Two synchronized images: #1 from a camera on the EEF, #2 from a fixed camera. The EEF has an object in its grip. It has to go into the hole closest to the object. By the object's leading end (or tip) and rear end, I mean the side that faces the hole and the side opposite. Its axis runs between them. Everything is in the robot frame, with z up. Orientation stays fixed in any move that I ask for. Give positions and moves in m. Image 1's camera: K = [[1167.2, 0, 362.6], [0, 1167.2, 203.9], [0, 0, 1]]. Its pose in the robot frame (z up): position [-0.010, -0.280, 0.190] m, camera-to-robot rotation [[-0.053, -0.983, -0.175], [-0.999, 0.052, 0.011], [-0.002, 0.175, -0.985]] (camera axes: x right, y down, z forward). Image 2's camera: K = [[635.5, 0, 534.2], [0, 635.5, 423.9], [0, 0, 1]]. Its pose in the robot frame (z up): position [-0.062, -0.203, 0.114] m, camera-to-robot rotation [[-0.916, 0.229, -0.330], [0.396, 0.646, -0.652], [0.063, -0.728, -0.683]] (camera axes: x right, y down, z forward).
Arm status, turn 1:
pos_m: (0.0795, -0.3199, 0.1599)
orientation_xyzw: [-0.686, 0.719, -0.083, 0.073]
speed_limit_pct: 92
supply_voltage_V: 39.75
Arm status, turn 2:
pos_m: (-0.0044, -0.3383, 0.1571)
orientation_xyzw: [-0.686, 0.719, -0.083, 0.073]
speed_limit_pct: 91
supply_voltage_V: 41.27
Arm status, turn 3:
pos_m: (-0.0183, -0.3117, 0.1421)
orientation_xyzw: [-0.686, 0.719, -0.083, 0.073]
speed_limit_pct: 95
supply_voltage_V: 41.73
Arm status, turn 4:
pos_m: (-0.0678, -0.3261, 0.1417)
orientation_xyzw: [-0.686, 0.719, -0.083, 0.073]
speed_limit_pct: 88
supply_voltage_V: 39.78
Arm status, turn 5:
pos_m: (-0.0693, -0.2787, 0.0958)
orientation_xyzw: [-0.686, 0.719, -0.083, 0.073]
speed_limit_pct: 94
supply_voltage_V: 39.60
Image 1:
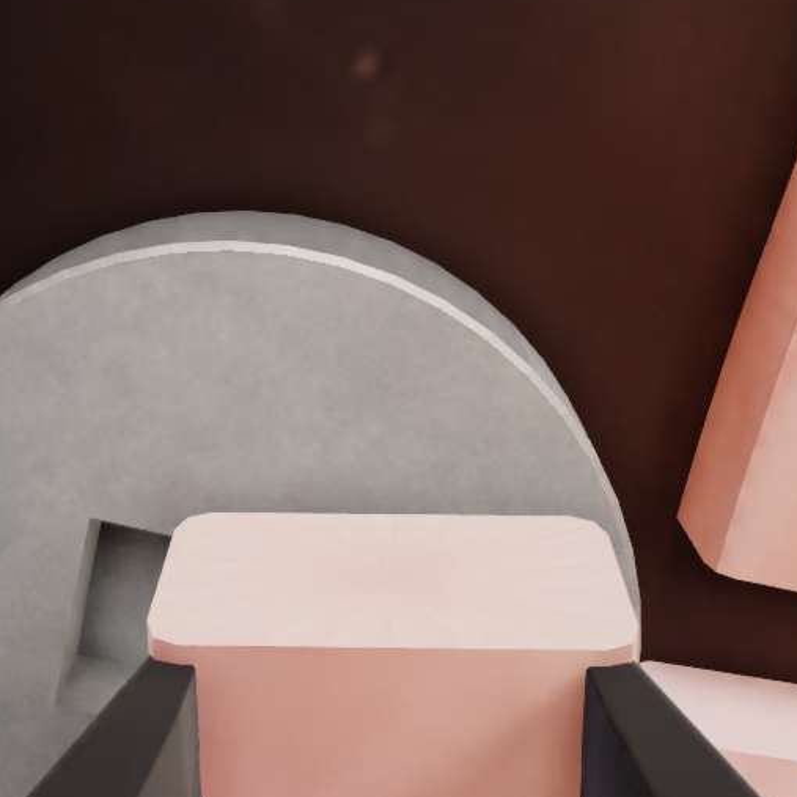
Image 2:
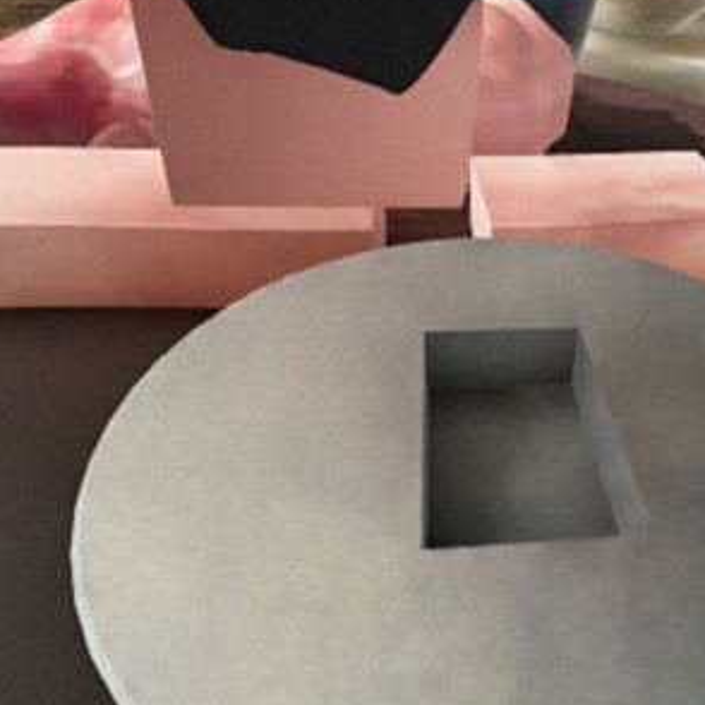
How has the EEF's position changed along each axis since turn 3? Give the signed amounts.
(-0.0510, 0.0330, -0.0463)

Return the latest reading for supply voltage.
39.60 V

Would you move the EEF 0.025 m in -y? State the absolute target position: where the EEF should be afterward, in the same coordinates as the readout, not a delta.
(-0.0693, -0.3037, 0.0958)

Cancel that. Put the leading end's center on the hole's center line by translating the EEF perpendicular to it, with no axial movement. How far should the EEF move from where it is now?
(-0.0187, 0.0202, 0.0000)
